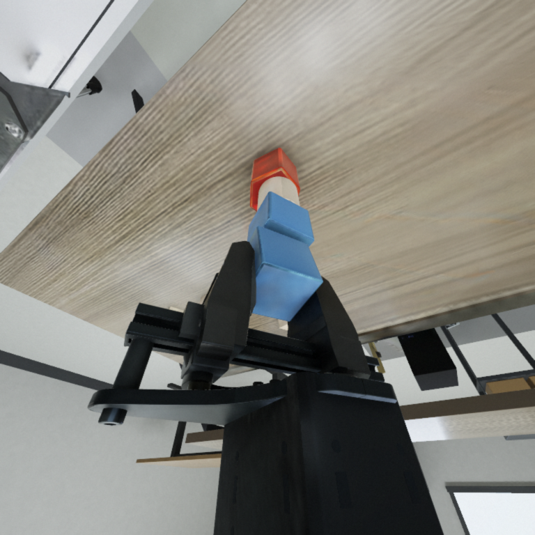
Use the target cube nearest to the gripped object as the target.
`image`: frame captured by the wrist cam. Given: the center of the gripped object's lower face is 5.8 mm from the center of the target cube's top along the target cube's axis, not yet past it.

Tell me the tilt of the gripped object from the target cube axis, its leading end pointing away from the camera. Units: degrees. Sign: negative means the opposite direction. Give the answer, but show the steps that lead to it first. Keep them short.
Leading end at (270, 256)
20 mm back along its center line: (275, 282)
If it were straight, that would be at (270, 285)
The difference has a component of 2.3 px toward the camera
At about 1.37 px/mm, that's 2.3 / 1.37 = 1.7 mm
Its rear end leans asin(1.7 / 20) = 5° that way, so its leading end points away from the camera
Final answer: 5

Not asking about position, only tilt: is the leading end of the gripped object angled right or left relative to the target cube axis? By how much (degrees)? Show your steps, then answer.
Leading end at (270, 256)
20 mm back along its center line: (275, 282)
If it were straight, that would be at (270, 285)
The difference has a component of 5.1 px right
At about 2.11 px/mm, that's 5.1 / 2.11 = 2.4 mm
Its rear end leans asin(2.4 / 20) = 7° that way, so its leading end points left
Final answer: Left, 7°

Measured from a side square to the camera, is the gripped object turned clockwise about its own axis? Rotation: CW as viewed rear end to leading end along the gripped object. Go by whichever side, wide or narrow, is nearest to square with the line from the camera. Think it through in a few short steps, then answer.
Across its leading end, its midline runs from (245, 247) to (294, 264)
Square to the camera, that would run from (243, 261) to (298, 251)
So it's rolled about 36° clockwise
Final answer: Yes

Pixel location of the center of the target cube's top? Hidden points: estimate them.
(278, 248)

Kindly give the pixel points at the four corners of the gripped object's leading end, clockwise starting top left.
(257, 224), (308, 243), (281, 282), (234, 268)

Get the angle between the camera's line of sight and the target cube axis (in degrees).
41°

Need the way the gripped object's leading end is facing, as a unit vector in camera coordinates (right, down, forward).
[-0.11, -0.64, 0.76]

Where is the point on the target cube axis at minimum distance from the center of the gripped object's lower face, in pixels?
(279, 255)

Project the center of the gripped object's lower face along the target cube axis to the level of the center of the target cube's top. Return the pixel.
(270, 249)

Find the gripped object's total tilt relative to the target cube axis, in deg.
9°
